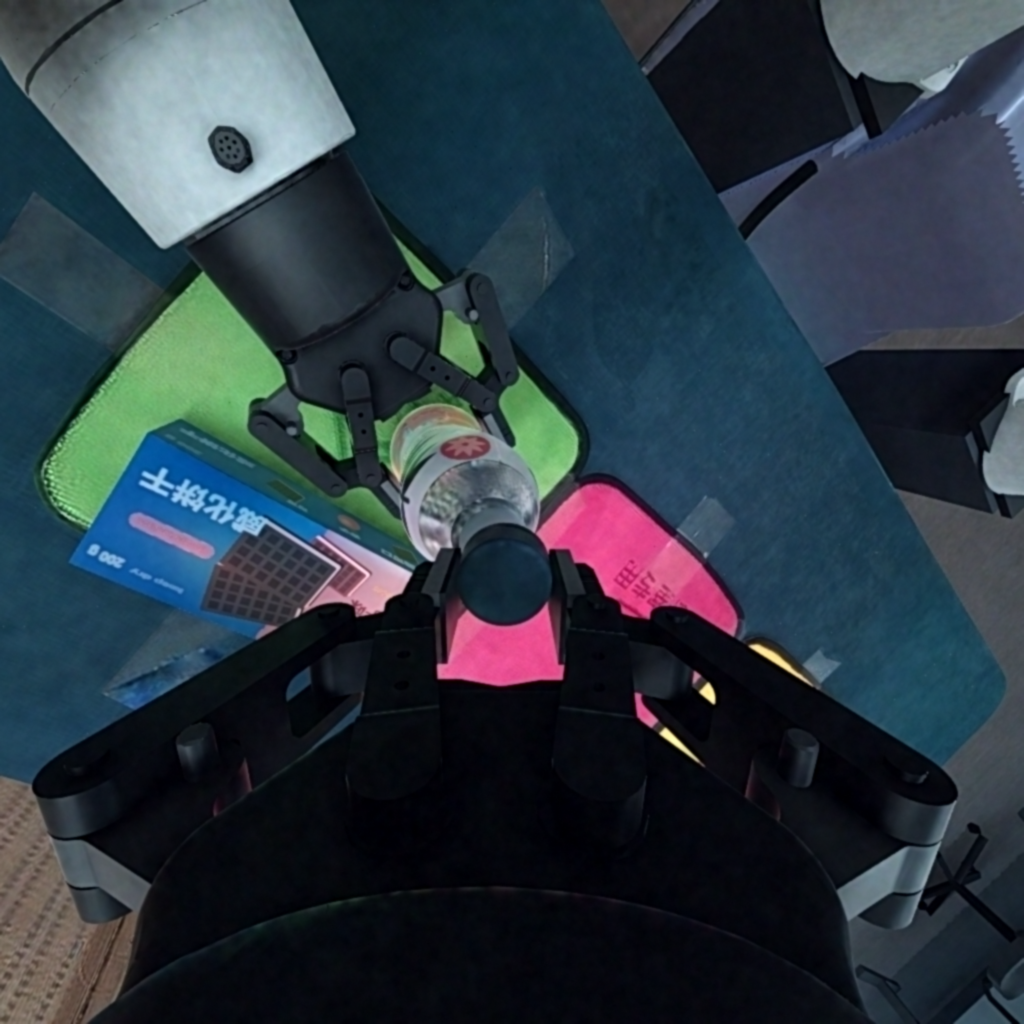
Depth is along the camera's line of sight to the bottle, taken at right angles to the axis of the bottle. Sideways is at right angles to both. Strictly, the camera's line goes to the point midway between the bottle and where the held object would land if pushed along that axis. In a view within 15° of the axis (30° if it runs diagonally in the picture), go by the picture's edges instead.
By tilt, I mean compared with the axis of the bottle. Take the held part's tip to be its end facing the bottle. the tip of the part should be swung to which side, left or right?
left
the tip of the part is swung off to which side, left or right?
right
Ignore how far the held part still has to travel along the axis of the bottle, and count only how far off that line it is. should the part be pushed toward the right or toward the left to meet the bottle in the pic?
toward the right
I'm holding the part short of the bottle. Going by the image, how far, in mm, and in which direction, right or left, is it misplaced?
1 mm, left
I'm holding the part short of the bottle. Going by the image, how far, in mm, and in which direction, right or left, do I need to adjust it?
1 mm, right
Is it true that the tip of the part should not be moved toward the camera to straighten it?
No
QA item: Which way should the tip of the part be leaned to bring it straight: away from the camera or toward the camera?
The tip should be leaned 11° toward the camera.
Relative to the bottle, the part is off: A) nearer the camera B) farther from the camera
B
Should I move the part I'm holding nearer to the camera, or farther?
I should move it nearer.
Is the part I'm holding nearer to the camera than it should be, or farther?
It's farther than it should be.
